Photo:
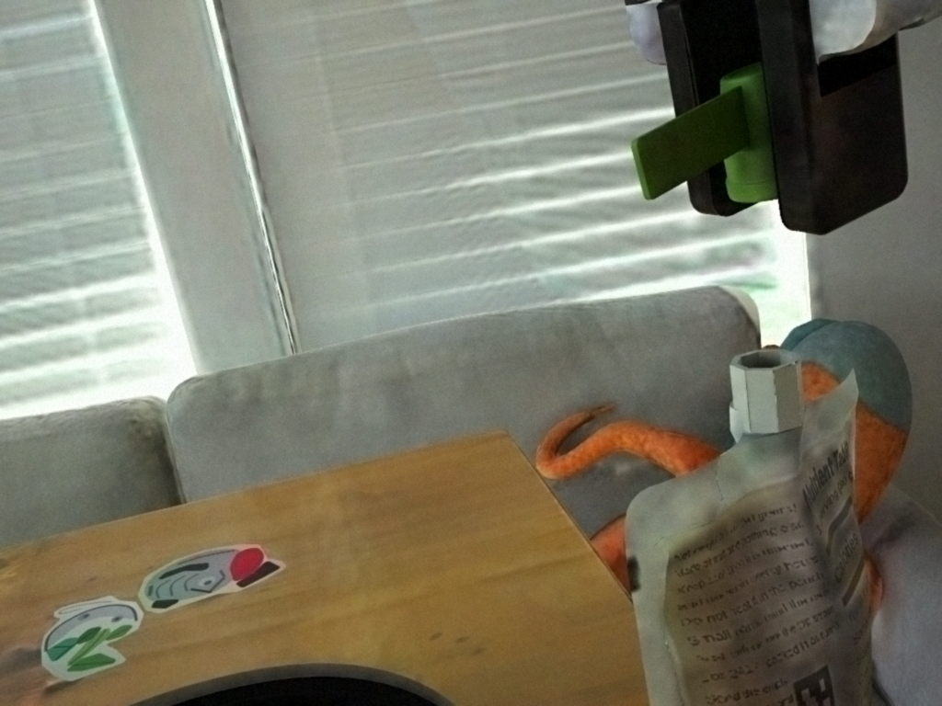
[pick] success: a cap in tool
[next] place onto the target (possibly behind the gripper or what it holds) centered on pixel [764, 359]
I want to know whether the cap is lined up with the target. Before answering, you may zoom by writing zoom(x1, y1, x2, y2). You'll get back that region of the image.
zoom(432, 40, 942, 550)
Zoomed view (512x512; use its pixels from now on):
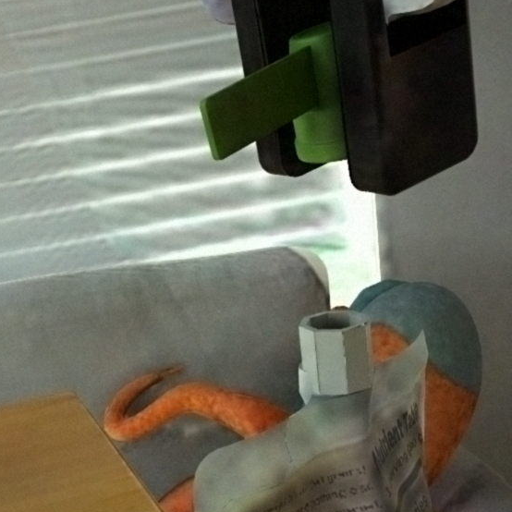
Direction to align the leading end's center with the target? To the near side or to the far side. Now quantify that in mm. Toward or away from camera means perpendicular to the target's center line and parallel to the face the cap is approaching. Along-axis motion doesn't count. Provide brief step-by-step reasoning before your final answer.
Leading end at (353, 144), target at (334, 320)
Gap along the axis ≈ 31.5 mm
Pushed straight on, it lands at (366, 322)
Its miss has a component of 3.5 px to the near side
Scale that way ≈ 1.8 px/mm
Offset = 3.5 / 1.8 = 1.9 mm
Answer: Far side, 1.9 mm
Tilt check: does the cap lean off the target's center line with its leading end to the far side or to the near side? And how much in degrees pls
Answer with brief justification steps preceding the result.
If it were straight, the cap would be seen about 82° from end-on
It's seen about 76° from end-on
Its tail end leans 82 - 76 = 6° to the near side, so its leading end points to the far side
Answer: Far side, 6 degrees
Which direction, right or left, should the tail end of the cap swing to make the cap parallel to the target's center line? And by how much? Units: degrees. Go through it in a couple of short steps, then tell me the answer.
Leading end at (353, 144)
20 mm back along its center line: (328, 25)
If it were straight, that would be at (344, 21)
The difference has a component of 16.8 px left
At about 6.64 px/mm, that's 16.8 / 6.64 = 2.5 mm
Its tail end leans asin(2.5 / 20) = 7° that way, so its leading end points right
Answer: Right, 7 degrees
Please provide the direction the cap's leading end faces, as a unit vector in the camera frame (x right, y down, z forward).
[0.32, 0.89, 0.32]
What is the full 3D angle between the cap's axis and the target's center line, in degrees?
9 degrees
